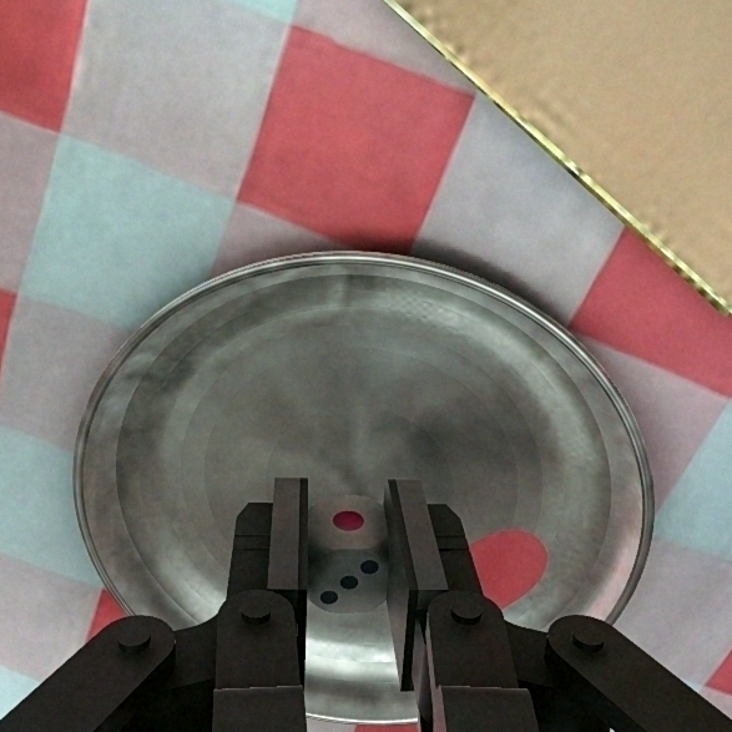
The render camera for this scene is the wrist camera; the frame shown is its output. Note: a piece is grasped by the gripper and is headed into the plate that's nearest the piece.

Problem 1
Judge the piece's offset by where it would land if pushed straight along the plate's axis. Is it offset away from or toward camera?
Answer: Toward

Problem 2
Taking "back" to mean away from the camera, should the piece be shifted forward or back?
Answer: back

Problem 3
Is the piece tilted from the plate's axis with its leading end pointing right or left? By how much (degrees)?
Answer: Left, 8°

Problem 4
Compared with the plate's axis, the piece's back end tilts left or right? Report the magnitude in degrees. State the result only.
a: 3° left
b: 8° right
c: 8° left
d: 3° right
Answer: b
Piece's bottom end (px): [345, 526]
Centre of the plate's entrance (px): [354, 521]
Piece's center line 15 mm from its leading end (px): [348, 575]
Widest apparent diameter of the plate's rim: 554 px
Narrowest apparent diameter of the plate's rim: 451 px
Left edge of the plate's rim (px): [85, 479]
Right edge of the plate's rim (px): [630, 563]
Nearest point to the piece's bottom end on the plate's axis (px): [346, 580]
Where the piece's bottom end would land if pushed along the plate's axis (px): [354, 470]
